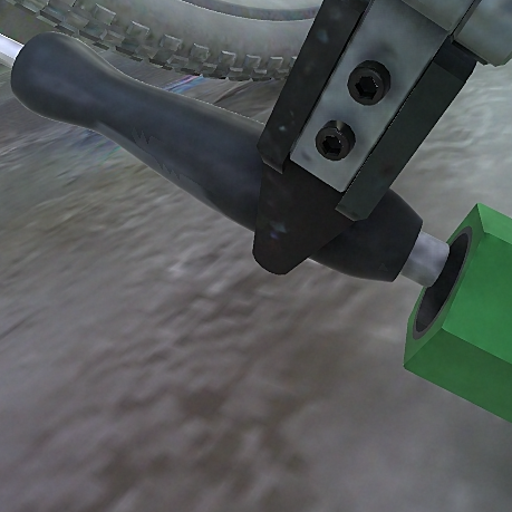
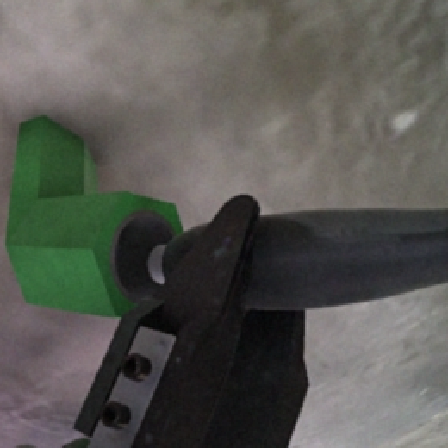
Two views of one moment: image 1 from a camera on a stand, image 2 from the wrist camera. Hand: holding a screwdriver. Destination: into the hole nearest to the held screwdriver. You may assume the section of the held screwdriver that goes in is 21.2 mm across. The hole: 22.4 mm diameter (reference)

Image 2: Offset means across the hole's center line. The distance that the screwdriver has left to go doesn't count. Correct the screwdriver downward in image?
No
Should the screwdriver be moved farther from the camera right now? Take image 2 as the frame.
No
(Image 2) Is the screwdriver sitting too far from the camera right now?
Yes
